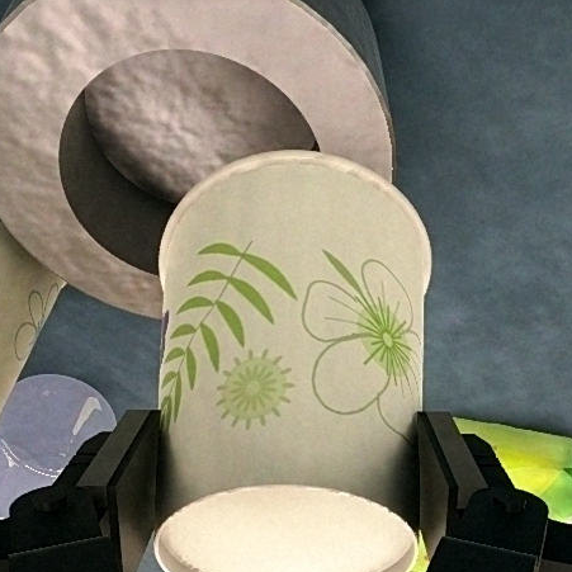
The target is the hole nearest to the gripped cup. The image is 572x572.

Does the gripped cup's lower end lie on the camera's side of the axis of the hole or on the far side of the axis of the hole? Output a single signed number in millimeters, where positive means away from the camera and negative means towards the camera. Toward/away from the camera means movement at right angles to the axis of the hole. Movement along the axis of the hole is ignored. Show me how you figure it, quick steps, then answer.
Leading end at [291, 268], hole at [189, 181]
Gap along the axis ≈ 25.1 mm
Pushed straight in, it lands at [291, 212]
Its miss has a component of 20.6 px away from the camera
Scale that way ≈ 2.83 px/mm
Offset = 20.6 / 2.83 = 7.3 mm
So: 7.3

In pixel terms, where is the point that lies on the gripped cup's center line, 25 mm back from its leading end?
[289, 334]

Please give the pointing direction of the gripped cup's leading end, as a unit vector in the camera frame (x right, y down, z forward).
[-0.01, -0.75, 0.66]

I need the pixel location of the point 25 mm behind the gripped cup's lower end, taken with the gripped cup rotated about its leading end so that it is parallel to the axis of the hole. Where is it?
[292, 334]
